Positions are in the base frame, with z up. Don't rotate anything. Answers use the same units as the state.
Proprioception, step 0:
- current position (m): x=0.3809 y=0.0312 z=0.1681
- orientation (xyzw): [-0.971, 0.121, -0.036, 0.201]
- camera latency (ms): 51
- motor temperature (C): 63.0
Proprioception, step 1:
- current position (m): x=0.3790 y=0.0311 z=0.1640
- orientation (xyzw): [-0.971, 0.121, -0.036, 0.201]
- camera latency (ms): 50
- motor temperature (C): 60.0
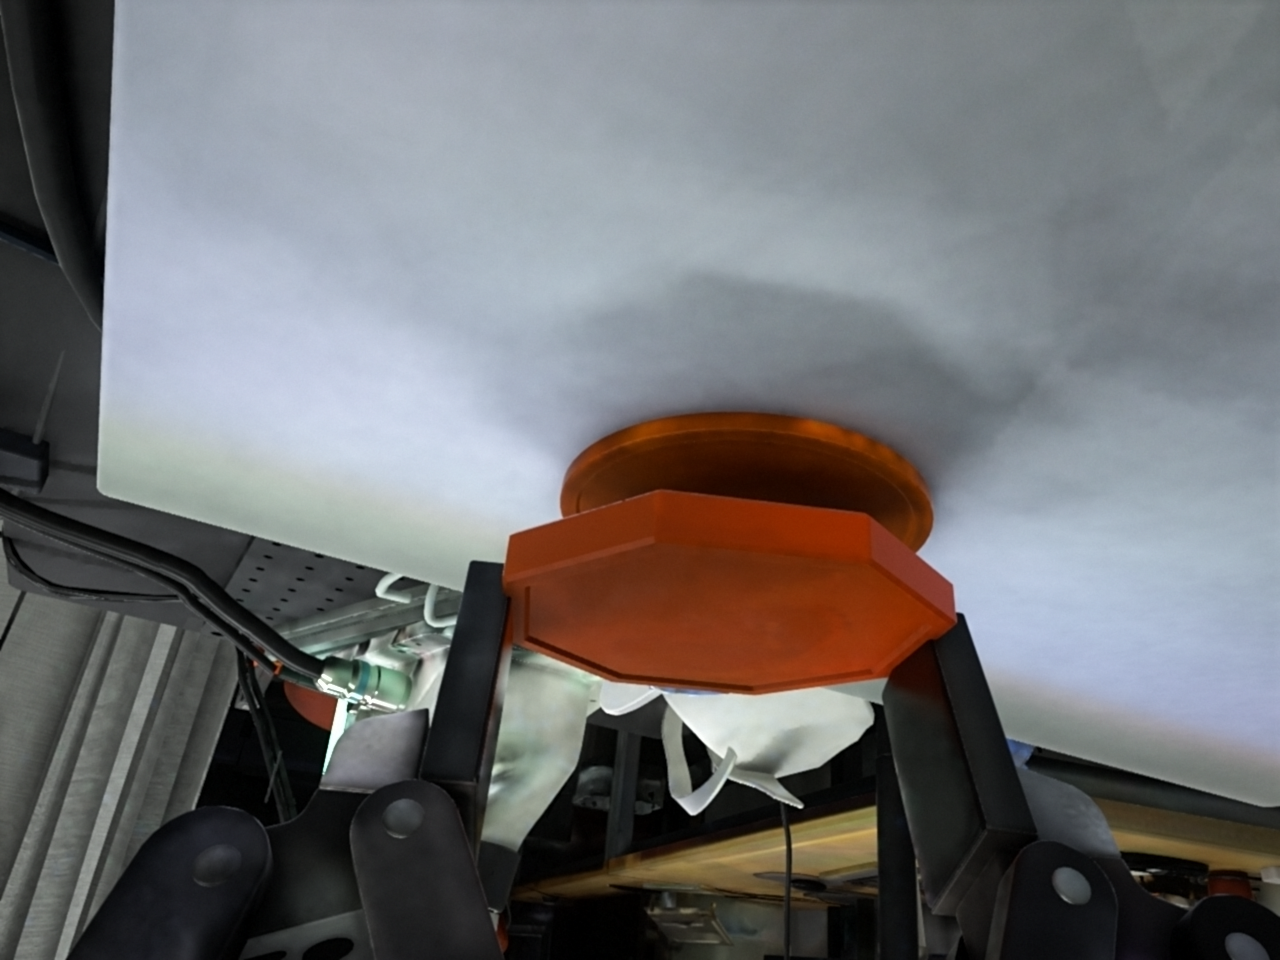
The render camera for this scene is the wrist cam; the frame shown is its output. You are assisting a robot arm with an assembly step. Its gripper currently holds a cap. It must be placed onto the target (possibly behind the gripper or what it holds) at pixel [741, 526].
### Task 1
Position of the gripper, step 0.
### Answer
x=0.3809 y=0.0312 z=0.1681
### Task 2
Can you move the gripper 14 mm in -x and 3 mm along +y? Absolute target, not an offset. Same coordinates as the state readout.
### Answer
x=0.3650 y=0.0341 z=0.1640
